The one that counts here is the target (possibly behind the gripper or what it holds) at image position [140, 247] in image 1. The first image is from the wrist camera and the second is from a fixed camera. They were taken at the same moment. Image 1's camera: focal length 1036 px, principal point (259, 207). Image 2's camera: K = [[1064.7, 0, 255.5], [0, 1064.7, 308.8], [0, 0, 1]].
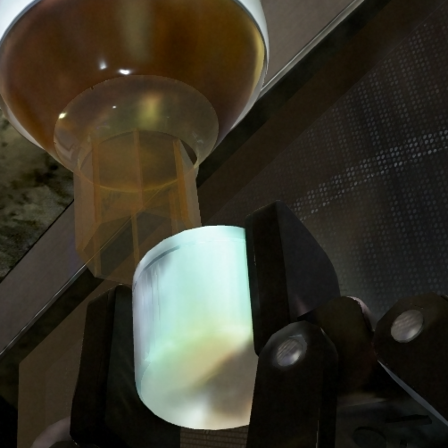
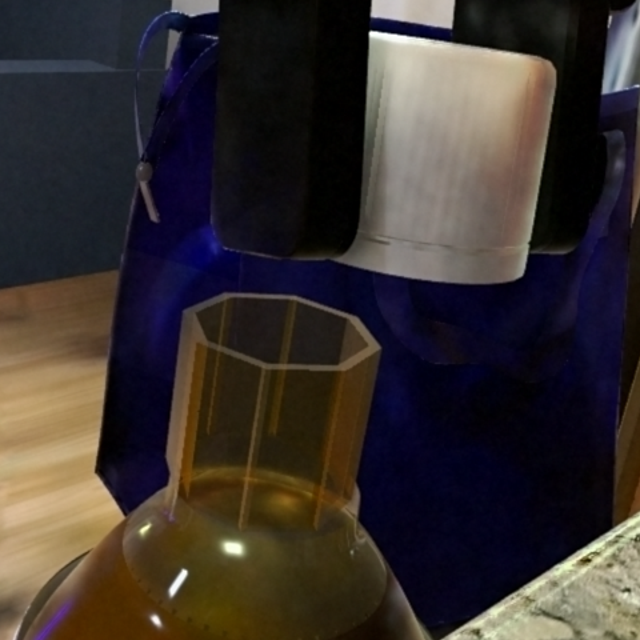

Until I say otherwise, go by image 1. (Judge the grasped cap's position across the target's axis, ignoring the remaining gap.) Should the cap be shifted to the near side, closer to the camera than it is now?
No
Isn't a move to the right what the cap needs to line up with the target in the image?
No
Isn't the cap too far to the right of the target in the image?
Yes
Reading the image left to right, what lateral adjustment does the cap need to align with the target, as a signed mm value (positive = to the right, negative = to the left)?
-13.2 mm
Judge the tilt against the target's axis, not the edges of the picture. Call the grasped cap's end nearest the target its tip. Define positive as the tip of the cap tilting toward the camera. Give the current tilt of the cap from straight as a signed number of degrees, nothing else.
-5
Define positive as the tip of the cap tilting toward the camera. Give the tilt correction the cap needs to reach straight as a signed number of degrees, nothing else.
5
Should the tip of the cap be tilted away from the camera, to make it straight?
No
